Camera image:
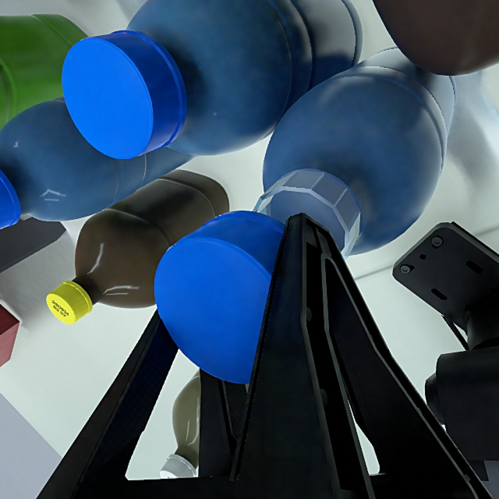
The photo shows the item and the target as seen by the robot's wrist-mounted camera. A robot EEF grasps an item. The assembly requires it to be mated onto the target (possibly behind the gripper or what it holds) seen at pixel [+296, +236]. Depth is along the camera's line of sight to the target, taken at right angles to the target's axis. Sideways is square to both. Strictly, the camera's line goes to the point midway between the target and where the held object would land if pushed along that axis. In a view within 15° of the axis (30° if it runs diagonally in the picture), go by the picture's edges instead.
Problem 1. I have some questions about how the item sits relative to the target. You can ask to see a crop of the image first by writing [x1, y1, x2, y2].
[100, 140, 360, 400]
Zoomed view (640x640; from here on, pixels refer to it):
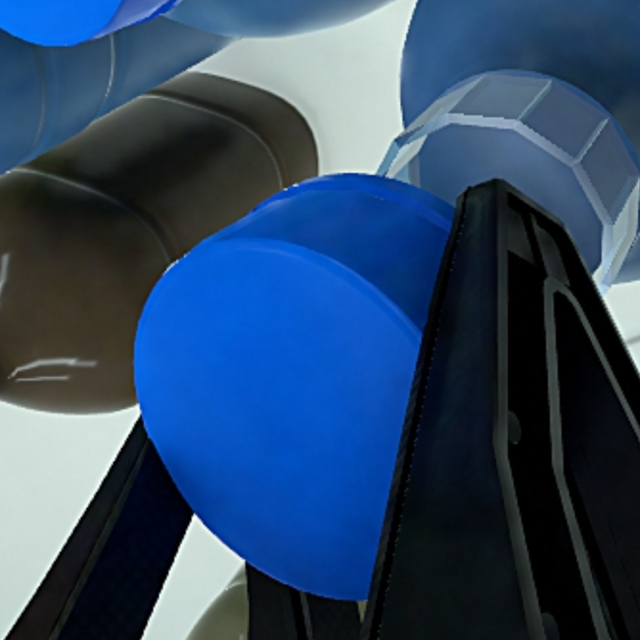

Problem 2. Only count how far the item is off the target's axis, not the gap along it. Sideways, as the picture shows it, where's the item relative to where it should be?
Too far left

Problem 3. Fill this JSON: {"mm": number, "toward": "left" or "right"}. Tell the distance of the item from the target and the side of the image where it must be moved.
{"mm": 1.9, "toward": "right"}

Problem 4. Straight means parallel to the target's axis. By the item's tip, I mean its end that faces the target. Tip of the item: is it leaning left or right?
Right.

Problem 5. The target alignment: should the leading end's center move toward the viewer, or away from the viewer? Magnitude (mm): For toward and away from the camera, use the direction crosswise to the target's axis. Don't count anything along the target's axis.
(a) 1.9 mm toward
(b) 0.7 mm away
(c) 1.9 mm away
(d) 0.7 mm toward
a

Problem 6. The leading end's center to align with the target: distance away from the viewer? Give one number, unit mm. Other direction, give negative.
-1.9

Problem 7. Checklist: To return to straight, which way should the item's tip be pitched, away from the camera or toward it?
The tip should be pitched 6.0° toward the camera.

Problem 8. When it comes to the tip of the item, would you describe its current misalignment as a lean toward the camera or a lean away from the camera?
Away

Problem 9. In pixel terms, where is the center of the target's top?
(484,236)

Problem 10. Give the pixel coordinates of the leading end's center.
(375,353)

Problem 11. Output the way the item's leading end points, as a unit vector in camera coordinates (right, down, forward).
[0.48, -0.34, 0.81]

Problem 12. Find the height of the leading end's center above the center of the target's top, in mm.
29.7 mm

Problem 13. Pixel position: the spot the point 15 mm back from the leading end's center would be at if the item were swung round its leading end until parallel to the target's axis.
(313,432)

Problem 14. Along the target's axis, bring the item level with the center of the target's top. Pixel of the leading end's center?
(466,237)

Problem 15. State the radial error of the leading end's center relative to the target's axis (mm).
2.7 mm
